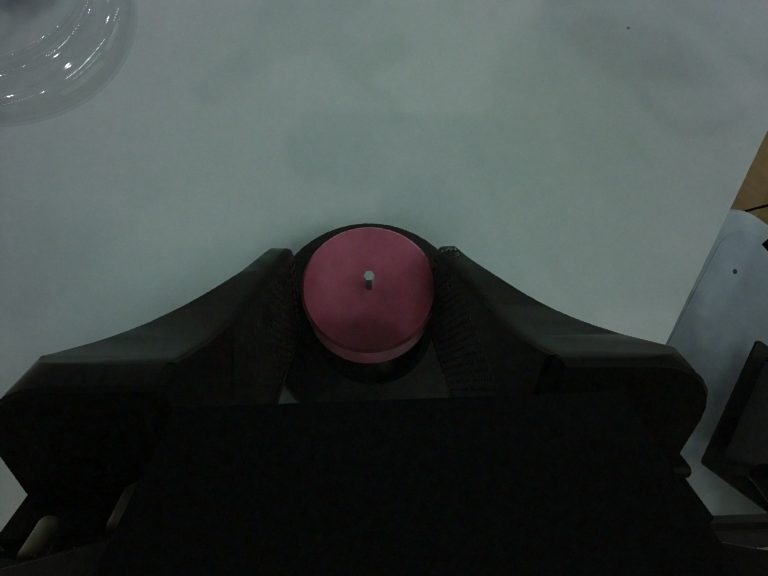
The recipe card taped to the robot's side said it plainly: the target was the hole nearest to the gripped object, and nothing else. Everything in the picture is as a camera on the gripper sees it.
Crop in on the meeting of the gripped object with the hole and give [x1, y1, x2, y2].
[220, 200, 460, 440]
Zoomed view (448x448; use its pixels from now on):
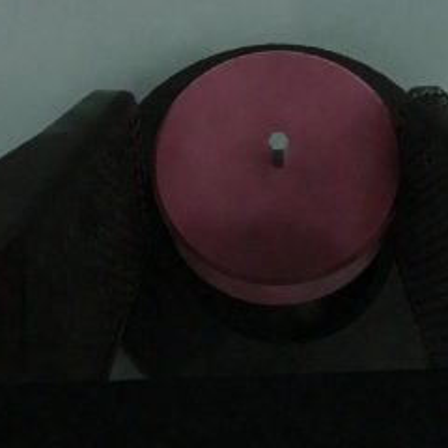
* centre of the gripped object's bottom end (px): (279, 192)
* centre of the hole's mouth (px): (287, 230)
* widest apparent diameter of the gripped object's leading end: 230 px
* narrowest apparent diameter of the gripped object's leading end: 215 px
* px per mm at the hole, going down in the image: 6.0
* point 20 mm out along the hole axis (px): (306, 215)
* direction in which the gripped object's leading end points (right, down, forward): [-0.02, 0.38, 0.93]
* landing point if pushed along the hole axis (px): (272, 200)
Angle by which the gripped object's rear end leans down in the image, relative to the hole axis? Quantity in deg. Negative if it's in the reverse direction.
-11.7
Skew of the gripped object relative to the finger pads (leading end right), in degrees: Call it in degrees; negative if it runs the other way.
-1.2
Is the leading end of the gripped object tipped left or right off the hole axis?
right
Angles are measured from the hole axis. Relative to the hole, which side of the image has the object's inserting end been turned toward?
Right
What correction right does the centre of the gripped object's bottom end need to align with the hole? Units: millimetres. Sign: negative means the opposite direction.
2.6
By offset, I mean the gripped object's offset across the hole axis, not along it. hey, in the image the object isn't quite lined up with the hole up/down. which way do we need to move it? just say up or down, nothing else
down
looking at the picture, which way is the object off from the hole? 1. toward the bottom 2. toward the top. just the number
2
